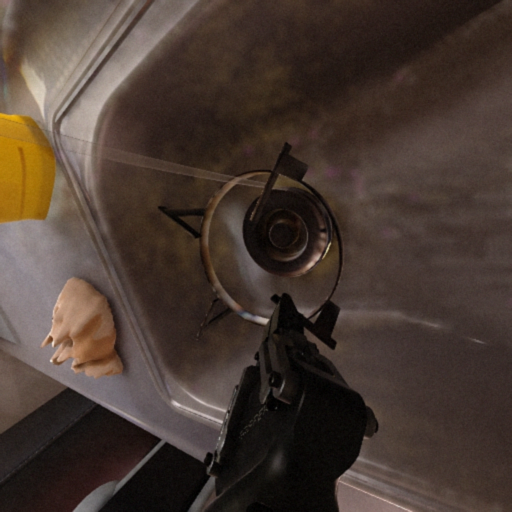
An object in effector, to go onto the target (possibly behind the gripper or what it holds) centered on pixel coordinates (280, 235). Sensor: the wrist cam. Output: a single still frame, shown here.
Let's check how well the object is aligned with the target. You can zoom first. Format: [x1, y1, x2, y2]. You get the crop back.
[140, 100, 390, 350]
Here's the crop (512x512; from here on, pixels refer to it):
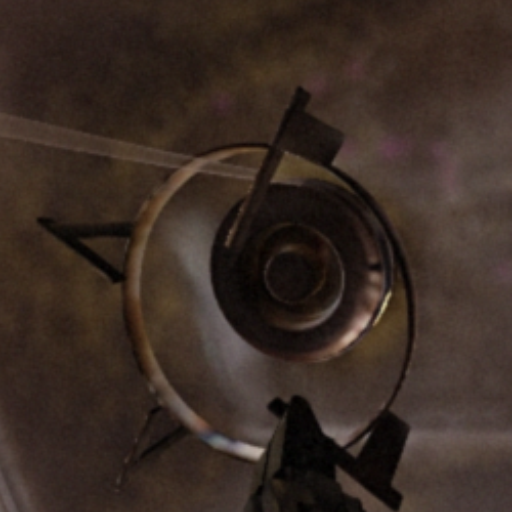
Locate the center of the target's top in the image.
(287, 278)
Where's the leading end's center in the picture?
(252, 311)
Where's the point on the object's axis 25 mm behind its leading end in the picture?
(231, 320)
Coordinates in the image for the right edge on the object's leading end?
(416, 341)
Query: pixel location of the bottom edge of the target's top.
(284, 345)
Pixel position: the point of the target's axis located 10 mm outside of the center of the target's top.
(282, 281)
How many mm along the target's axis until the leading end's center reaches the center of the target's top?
Hard to tell from this far: roughly 63 to 97 mm. A closer look would help.
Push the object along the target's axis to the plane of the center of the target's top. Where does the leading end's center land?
(297, 281)
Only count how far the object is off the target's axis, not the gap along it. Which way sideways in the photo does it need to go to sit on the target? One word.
left
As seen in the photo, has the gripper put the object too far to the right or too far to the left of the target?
It has put it too far to the right.
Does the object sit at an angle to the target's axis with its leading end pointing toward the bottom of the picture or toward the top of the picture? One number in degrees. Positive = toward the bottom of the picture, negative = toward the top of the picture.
+5.3
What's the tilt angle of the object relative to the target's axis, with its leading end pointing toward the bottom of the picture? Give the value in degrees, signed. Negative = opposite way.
+5.3
